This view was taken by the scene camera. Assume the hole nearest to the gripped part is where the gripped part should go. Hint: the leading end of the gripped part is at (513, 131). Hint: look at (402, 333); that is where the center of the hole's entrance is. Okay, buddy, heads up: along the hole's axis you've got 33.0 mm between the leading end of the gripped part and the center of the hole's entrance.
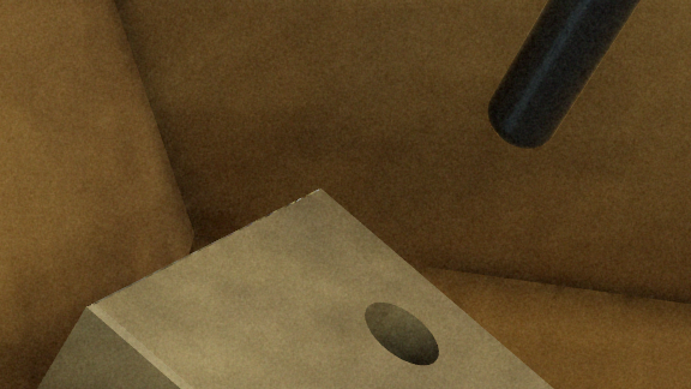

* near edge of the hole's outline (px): (389, 351)
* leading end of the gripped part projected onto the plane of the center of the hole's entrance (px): (387, 298)
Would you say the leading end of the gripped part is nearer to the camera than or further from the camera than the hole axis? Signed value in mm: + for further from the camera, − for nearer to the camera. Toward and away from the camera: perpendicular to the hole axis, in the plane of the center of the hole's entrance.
+5.6
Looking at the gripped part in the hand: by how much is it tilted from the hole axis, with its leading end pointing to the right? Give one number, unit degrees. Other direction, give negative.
+4
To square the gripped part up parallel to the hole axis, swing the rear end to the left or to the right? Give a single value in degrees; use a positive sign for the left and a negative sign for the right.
-4
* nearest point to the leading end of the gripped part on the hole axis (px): (532, 164)
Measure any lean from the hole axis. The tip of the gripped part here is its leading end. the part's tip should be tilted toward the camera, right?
yes
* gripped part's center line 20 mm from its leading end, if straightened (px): (600, 15)
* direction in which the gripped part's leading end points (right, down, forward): [-0.43, 0.59, 0.69]
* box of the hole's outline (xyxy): [365, 302, 438, 365]
